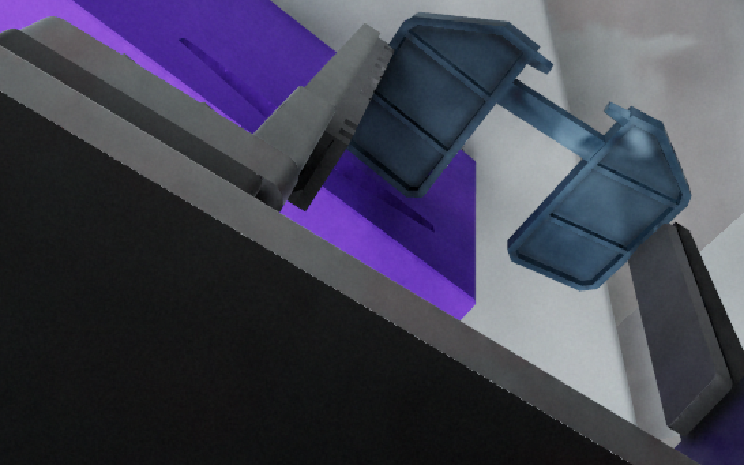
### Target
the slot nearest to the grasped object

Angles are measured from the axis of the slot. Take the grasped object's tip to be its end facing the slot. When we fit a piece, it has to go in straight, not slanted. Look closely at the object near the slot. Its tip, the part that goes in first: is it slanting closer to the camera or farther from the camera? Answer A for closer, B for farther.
B

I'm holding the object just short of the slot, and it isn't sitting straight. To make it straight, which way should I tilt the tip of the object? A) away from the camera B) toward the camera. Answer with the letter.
B

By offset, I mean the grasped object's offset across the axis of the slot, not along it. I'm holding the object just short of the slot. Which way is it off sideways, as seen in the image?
Right.

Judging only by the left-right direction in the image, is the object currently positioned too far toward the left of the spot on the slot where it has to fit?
No

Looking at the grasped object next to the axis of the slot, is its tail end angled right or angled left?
Left

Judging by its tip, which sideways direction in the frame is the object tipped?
Right
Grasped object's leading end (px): x=462, y=220
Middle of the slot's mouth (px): x=309, y=140
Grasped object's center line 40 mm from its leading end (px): x=575, y=87
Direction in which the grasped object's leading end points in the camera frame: [-0.48, 0.62, 0.62]
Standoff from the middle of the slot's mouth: 7 mm
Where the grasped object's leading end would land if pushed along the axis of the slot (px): x=440, y=244
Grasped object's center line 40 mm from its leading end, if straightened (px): x=594, y=74
